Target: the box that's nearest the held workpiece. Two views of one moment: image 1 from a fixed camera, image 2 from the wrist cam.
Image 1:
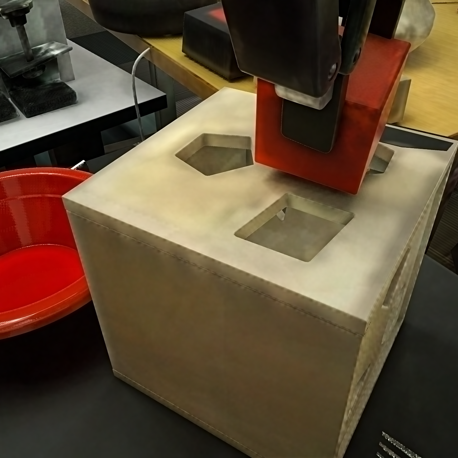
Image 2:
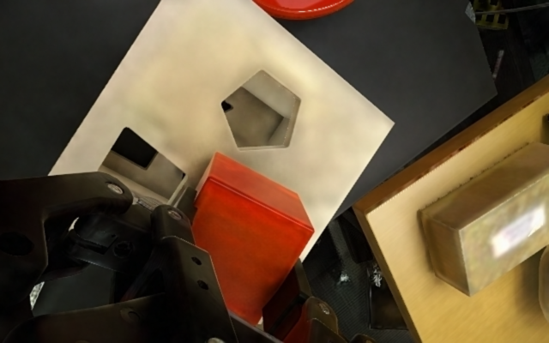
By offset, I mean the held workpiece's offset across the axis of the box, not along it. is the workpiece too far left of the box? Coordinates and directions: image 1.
no
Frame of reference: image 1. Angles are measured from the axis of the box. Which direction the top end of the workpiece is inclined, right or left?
It is inclined to the right.
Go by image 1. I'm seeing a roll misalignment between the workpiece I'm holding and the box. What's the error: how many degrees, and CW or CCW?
6° CCW
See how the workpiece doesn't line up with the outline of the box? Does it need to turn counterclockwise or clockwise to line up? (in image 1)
clockwise
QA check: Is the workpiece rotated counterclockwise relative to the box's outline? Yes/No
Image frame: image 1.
Yes
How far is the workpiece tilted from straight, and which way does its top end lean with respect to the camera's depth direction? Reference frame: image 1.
15 degrees, top end toward the camera
